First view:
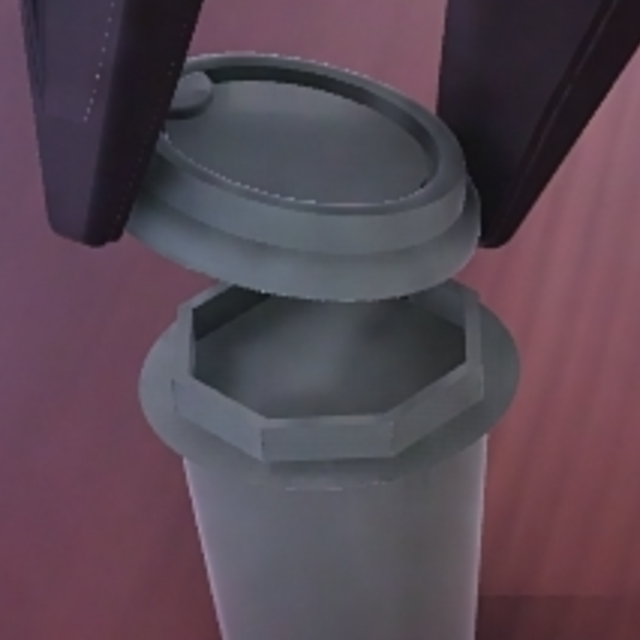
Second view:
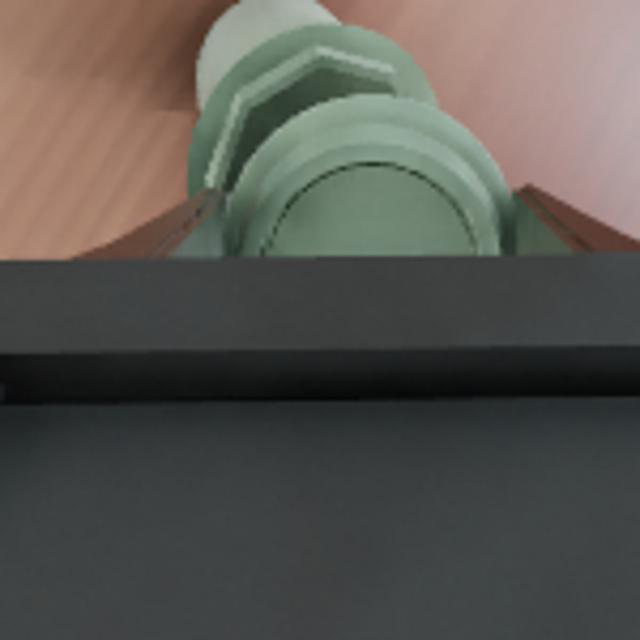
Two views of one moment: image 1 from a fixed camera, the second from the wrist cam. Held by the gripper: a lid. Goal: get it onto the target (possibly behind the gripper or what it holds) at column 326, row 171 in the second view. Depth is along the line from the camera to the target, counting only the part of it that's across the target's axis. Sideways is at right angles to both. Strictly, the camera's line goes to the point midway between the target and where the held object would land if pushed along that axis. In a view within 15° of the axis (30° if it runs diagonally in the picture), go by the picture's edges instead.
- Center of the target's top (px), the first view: (327, 335)
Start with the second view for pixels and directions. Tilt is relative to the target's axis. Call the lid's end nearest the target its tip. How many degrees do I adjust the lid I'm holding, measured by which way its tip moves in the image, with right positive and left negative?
-14°
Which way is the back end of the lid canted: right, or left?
It's canted left.
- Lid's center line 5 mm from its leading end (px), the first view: (294, 152)
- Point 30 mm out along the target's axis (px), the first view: (305, 58)
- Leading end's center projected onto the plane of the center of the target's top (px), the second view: (342, 191)
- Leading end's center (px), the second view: (370, 245)
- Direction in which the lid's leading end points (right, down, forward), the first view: [-0.22, 0.86, 0.45]
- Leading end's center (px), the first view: (284, 199)
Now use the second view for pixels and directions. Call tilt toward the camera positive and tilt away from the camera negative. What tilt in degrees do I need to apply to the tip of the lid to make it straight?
+7°
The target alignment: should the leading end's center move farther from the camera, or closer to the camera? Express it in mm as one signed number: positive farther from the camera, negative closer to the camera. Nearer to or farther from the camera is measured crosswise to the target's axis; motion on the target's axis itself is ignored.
-3.5
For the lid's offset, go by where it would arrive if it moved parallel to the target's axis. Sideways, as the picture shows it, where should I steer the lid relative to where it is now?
Further left
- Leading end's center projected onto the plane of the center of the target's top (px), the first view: (294, 325)
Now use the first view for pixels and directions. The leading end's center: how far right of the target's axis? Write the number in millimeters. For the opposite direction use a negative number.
-2.9
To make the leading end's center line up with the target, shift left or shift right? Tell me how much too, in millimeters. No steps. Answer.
2.9 mm right
